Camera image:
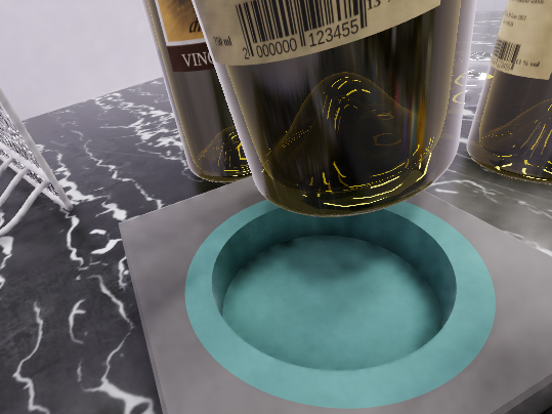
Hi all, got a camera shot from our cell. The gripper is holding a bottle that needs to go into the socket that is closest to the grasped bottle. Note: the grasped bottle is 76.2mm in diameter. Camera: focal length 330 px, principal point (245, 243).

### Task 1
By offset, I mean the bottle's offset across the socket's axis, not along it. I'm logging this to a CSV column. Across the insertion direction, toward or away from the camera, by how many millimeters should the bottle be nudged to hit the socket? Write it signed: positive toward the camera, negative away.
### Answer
46.2
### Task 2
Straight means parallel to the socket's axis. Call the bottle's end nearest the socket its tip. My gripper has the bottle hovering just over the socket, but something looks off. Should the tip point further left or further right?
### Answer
Further left.
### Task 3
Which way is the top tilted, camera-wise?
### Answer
Toward the camera.
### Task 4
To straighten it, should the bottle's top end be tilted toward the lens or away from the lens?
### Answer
Away from the lens, 6 degrees.
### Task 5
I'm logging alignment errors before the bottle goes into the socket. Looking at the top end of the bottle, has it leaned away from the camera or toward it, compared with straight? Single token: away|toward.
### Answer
toward
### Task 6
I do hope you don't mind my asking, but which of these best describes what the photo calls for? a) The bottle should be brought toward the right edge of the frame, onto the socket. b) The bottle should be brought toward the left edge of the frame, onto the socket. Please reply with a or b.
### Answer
b
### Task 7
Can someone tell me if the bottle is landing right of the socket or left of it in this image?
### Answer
It's landing right of it.
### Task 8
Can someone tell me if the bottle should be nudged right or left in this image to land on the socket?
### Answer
It should be nudged left.
